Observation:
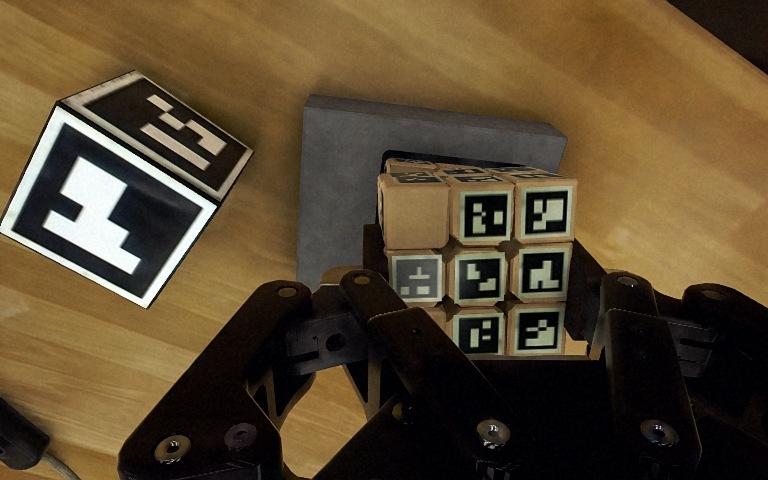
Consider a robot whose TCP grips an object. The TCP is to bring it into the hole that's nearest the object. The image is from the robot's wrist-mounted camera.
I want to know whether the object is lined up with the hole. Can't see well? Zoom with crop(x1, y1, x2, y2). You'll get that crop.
crop(290, 20, 670, 400)
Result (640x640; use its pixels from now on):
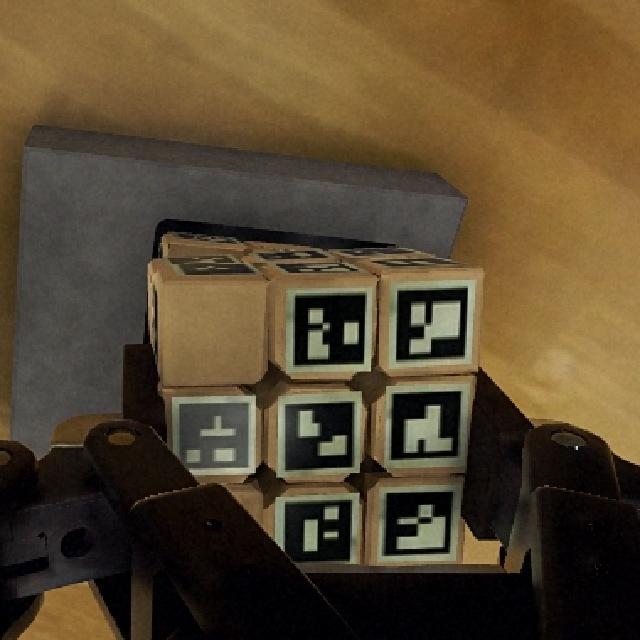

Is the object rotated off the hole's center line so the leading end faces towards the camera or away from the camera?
Away

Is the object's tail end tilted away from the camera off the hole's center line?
No

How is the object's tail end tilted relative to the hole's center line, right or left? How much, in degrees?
4.1° right

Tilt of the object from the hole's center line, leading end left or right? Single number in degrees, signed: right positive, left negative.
-4.1

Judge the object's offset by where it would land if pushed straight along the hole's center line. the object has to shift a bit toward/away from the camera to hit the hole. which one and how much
away, 1.0 mm

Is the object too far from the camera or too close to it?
Too close to the camera, by 1.0 mm.

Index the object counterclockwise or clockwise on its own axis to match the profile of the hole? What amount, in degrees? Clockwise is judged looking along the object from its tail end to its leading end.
0.9° clockwise

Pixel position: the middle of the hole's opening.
[260, 344]

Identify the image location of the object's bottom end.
[265, 359]

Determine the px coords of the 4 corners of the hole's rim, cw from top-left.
[157, 217], [407, 245], [348, 452], [129, 432]

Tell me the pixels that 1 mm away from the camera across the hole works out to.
3.5

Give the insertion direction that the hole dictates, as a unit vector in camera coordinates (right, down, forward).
[-0.03, -0.48, 0.88]

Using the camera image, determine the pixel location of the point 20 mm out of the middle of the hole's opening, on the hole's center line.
[272, 383]

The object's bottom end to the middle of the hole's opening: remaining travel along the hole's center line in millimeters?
9.9 mm

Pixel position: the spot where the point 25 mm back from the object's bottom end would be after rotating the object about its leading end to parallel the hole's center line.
[282, 413]

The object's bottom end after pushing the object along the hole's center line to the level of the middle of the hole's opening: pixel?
[260, 341]

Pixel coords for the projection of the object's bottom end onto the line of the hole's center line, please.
[266, 362]
